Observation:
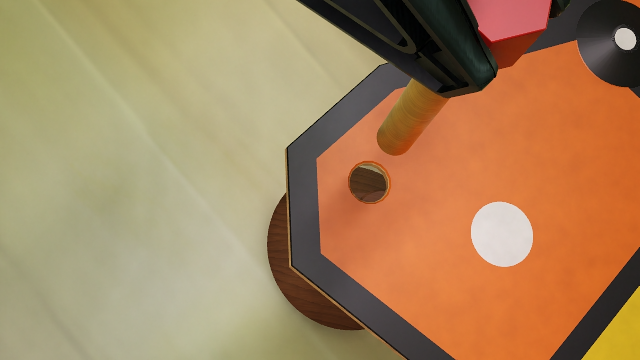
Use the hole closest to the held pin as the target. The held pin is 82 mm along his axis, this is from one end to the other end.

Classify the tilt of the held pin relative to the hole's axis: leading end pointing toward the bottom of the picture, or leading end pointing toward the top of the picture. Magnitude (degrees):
0°
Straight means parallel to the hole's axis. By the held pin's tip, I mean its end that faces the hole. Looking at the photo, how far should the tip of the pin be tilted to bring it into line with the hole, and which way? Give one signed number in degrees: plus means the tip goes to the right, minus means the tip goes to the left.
-5°
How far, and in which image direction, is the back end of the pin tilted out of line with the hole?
5° to the left
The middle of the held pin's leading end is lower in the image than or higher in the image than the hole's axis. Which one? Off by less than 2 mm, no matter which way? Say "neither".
Higher
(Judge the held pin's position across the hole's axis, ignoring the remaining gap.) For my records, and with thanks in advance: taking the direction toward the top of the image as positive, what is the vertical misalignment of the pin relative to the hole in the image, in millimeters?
+5 mm
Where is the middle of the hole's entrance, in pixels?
[369, 182]
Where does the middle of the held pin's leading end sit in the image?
[393, 139]
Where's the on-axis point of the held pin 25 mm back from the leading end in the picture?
[417, 106]
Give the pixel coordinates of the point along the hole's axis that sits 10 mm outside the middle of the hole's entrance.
[380, 172]
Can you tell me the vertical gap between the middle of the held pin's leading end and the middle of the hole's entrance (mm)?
21
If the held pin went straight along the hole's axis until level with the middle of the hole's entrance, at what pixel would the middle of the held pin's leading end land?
[369, 163]
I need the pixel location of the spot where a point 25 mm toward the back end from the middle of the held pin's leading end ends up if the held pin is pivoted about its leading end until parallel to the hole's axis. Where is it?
[427, 106]
